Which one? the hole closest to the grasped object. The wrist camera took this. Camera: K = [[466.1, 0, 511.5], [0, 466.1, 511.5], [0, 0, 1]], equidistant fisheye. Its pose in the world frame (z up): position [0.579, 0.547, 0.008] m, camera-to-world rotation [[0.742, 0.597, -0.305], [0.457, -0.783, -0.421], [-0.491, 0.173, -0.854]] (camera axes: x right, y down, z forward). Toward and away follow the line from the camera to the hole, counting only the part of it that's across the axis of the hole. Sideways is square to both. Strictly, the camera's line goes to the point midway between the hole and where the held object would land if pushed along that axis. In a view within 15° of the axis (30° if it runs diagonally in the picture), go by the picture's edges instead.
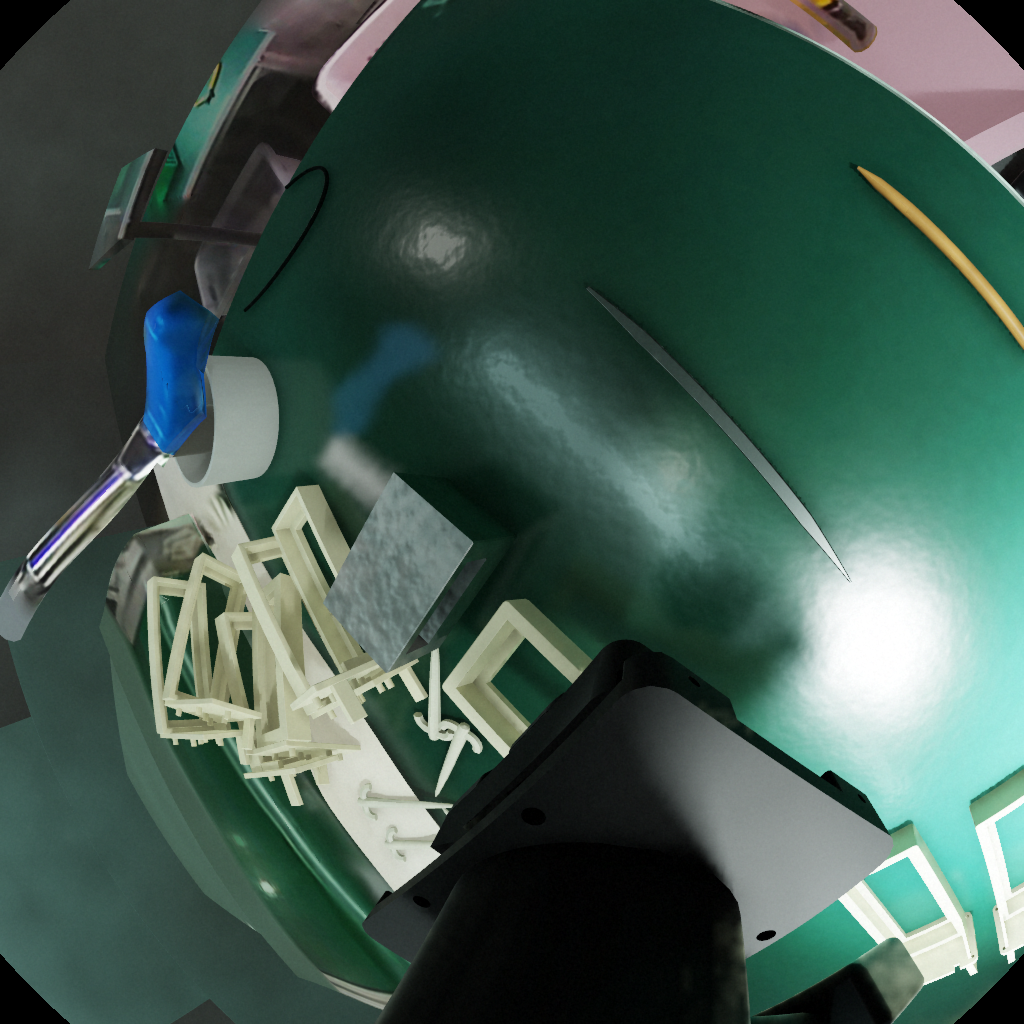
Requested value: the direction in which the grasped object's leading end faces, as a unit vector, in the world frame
[-0.98, -0.05, -0.18]
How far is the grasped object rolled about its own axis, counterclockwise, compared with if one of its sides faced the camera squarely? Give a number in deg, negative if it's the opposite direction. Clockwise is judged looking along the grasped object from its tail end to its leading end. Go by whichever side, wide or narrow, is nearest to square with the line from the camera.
30
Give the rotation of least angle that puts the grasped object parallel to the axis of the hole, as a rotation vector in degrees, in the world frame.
[0, 10, -3]
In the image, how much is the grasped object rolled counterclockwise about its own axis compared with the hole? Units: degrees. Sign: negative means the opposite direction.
-1
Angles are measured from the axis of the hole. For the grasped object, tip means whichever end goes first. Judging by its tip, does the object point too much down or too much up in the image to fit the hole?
up
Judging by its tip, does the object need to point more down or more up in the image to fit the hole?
down
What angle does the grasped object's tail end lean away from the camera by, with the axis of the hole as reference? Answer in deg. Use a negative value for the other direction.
-10
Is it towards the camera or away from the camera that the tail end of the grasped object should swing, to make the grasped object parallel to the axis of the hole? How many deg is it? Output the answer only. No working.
away, 10°
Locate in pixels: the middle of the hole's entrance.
(445, 607)
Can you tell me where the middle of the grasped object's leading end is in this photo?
(482, 643)
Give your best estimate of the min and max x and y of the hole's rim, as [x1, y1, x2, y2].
[405, 557, 487, 654]
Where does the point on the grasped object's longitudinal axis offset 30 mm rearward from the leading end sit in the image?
(530, 693)
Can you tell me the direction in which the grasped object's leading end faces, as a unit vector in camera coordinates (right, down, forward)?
[-0.67, -0.58, 0.47]
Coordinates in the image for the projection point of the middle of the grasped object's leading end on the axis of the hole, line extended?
(483, 641)
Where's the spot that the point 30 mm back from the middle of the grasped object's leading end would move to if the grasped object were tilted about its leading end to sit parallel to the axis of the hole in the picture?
(535, 689)
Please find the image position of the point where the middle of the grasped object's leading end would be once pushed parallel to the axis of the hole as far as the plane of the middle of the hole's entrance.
(444, 608)
